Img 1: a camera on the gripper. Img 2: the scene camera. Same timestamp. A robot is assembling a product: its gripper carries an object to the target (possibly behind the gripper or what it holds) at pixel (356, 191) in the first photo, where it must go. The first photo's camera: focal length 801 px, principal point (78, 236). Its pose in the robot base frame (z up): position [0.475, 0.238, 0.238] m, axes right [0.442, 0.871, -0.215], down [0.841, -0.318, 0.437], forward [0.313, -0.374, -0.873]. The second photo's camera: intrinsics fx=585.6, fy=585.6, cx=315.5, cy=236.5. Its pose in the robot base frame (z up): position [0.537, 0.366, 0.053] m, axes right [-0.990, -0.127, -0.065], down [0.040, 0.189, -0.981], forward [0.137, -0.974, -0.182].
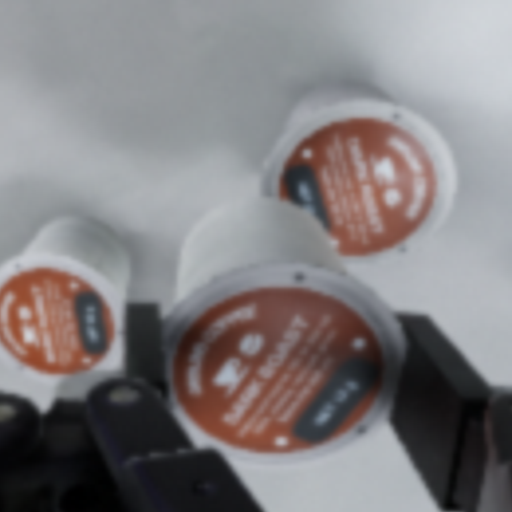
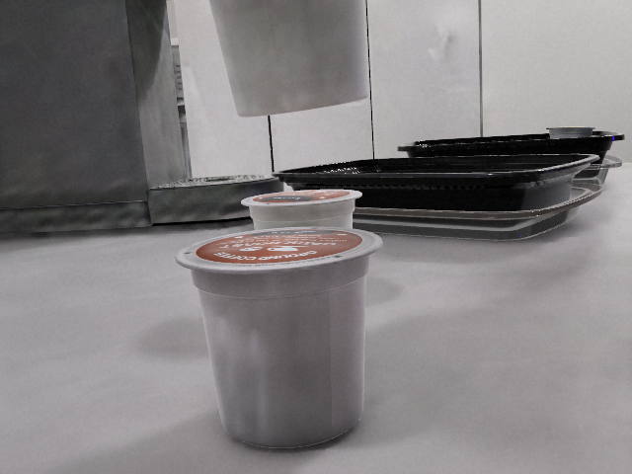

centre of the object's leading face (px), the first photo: (255, 262)
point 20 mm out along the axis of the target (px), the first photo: (363, 222)
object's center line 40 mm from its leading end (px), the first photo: (273, 360)
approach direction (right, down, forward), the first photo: [0.22, -0.44, 0.87]
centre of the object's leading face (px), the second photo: (303, 107)
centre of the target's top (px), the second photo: (279, 240)
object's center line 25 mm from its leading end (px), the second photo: (289, 13)
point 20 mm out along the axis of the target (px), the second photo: (272, 159)
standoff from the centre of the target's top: 32.6 mm
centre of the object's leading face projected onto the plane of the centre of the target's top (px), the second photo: (311, 222)
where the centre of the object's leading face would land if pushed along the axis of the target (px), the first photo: (258, 209)
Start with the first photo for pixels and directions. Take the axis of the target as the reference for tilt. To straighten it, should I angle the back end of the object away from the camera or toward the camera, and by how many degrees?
Toward the camera, 2.4 degrees
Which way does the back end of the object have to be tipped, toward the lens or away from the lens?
Toward the lens
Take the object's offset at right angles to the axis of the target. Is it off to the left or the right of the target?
left
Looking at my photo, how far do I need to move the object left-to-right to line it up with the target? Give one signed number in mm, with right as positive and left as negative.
+26.4 mm
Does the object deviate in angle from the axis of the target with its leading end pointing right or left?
left
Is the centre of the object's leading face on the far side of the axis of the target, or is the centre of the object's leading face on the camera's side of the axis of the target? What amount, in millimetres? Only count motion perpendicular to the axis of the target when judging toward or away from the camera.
far side, 2.8 mm
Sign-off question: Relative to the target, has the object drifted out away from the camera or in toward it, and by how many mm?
Out away from the camera, 2.8 mm
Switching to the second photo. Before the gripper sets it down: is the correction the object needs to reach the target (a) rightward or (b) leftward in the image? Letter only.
b
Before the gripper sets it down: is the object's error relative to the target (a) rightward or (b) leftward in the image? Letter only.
a
